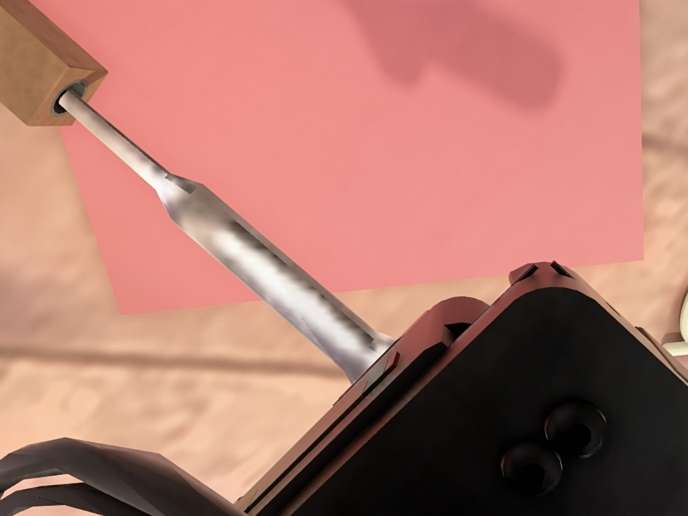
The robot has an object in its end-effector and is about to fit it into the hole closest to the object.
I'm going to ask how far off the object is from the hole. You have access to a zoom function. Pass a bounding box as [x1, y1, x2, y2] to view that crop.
[0, 50, 150, 200]
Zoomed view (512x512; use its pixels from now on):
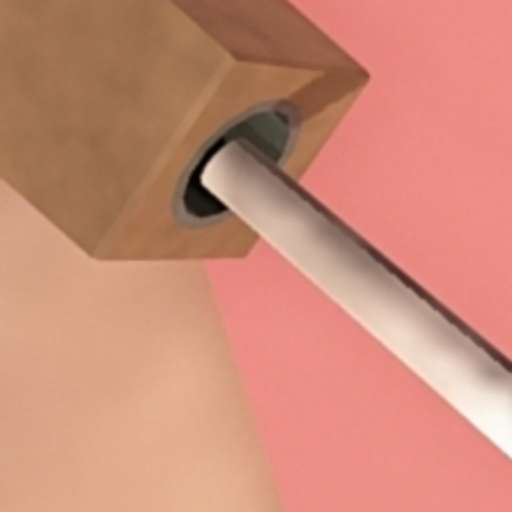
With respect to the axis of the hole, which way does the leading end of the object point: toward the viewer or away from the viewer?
Toward
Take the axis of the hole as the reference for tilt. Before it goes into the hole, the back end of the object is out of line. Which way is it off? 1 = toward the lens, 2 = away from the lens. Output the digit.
2
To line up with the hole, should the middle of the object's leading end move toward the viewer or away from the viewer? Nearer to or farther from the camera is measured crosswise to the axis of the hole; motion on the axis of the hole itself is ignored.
Away
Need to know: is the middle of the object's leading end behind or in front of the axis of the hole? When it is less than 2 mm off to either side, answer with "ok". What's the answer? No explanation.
In front
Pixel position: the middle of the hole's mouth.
(237, 164)
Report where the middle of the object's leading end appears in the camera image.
(223, 161)
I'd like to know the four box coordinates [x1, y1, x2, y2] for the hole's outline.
[183, 109, 290, 218]
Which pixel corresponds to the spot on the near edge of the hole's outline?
(213, 143)
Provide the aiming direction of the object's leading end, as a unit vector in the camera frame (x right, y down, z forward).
[-0.75, -0.66, -0.11]
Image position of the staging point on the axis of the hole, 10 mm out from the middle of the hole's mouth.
(350, 264)
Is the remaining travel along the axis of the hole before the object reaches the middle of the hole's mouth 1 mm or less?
Yes
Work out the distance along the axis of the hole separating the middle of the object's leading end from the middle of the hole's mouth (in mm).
0.4 mm
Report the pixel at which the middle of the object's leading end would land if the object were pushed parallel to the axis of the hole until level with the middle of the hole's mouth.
(219, 157)
